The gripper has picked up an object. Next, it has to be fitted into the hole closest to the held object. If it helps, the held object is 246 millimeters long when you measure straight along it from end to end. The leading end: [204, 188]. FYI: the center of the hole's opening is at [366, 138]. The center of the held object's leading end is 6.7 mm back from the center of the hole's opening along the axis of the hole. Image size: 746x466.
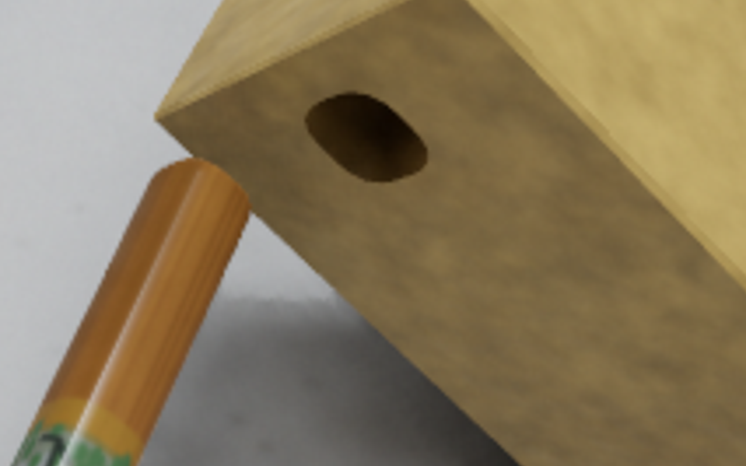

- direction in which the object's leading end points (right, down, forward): [0.36, -0.76, 0.54]
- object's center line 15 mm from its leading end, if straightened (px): [109, 356]
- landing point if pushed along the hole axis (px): [244, 118]
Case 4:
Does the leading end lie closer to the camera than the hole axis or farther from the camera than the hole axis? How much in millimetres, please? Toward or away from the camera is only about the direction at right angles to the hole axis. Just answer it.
5 mm farther
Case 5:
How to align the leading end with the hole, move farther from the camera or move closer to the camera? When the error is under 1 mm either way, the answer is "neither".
closer
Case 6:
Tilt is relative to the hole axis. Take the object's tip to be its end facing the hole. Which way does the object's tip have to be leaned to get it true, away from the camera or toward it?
Toward
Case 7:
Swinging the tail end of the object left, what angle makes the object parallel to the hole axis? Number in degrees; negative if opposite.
+3.6
